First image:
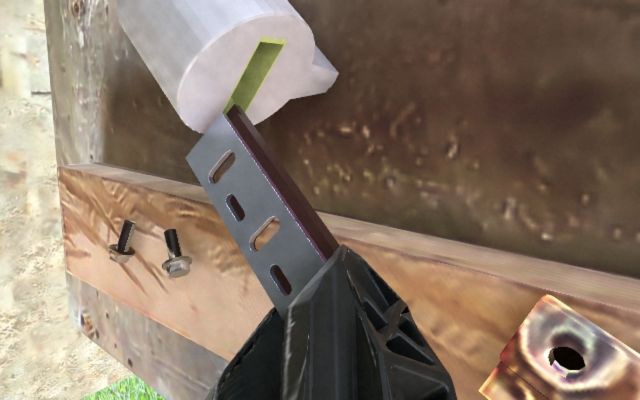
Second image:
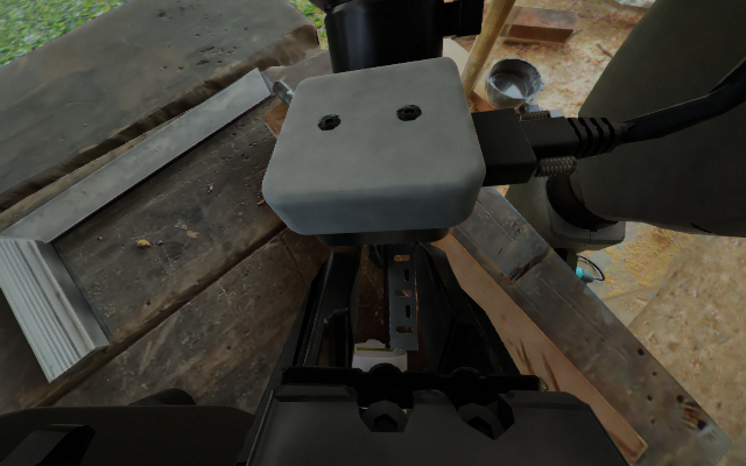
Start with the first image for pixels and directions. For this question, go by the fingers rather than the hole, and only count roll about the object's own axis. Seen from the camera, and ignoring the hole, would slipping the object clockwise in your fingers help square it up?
No

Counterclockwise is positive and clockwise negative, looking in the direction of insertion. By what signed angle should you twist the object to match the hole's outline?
+16°

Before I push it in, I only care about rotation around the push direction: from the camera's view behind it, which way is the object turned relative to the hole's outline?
Clockwise

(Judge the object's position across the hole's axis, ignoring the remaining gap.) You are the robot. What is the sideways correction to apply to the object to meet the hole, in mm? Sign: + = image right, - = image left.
+18 mm

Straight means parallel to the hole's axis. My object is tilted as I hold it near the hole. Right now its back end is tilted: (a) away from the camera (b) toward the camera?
b

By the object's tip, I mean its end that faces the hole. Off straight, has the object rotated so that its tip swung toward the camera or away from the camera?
Away from the camera

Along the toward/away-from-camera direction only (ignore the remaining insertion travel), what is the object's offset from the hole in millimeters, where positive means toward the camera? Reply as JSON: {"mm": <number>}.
{"mm": -6}

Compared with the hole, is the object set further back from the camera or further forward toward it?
Further back
